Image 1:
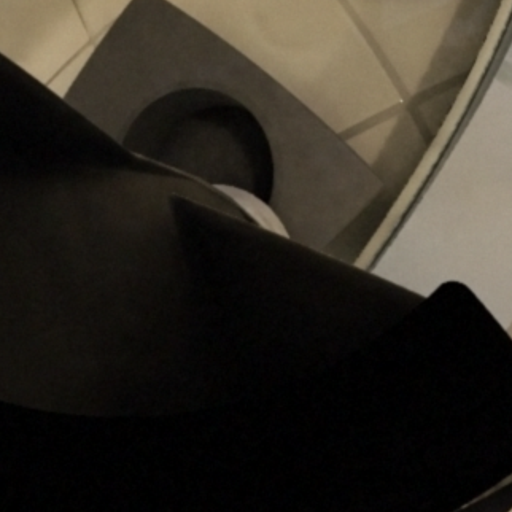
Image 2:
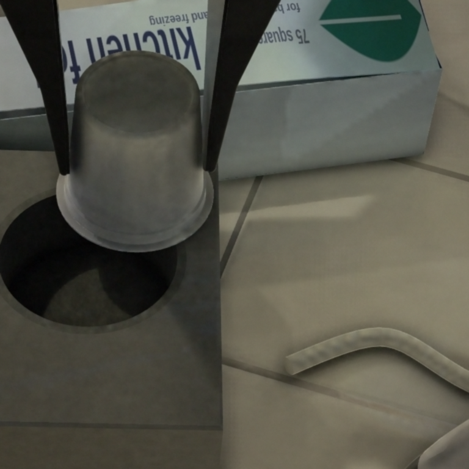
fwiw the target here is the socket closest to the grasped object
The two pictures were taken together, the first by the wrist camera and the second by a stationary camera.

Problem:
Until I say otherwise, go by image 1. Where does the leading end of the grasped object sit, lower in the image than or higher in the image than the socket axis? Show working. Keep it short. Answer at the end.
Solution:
Leading end at (214, 267), socket at (186, 173)
Gap along the axis ≈ 0.6 mm
Pushed straight in, it lands at (215, 267)
Its miss has a component of 97.1 px toward the bottom of the picture
Scale that way ≈ 3.18 px/mm
Offset = 97.1 / 3.18 = 30.5 mm
Final answer: Lower

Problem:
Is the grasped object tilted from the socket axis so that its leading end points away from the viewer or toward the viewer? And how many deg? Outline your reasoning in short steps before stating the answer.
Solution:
Leading end at (214, 267)
10 mm back along its center line: (200, 273)
If it were straight, that would be at (201, 273)
The difference has a component of 0.4 px away from the viewer
At about 3.1 px/mm, that's 0.4 / 3.1 = 0.1 mm
Its tail end leans asin(0.1 / 10) = 1° that way, so its leading end points toward the viewer
Final answer: 1 degree toward

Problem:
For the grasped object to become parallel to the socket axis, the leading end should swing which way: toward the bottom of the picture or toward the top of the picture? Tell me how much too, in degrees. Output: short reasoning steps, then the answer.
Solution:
Leading end at (214, 267)
10 mm back along its center line: (200, 273)
If it were straight, that would be at (201, 273)
The difference has a component of 0.4 px toward the top of the picture
At about 3.42 px/mm, that's 0.4 / 3.42 = 0.1 mm
Its tail end leans asin(0.1 / 10) = 1° that way, so its leading end points toward the bottom of the picture
Final answer: 1 degree up

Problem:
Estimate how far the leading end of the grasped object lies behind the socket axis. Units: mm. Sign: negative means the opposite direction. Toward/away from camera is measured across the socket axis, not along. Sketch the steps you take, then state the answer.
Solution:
Image 1: leading end at (214, 267), socket at (186, 173)
Image 2: leading end at (135, 191), socket at (88, 255)
Let g be the gap along the axis, d the offset away from image 1's camera, and s the offset downward in image 1
s ≈ 30.6 mm
In image 1 it looks -11.3 mm out along the axis: 0.46 g + 0.85 d - 0.25 s = -11.3
In image 2 it looks 20.8 mm out along the axis: 0.65 g - 0.48 d + 0.6 s = 20.8
Solving: g = 0.4 mm, d = -4.5 mm
Final answer: -4.5
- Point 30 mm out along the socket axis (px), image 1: (131, 169)
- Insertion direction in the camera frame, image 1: [0.43, -0.15, 0.89]
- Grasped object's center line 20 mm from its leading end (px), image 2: (136, 150)
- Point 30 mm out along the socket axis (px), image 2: (87, 191)
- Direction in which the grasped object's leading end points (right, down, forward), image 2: [-0.07, 0.64, 0.76]
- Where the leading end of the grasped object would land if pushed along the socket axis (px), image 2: (135, 193)

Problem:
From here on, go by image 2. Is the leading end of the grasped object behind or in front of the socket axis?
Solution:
Behind

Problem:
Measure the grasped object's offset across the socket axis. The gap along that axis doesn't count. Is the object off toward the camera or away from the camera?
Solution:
away from the camera
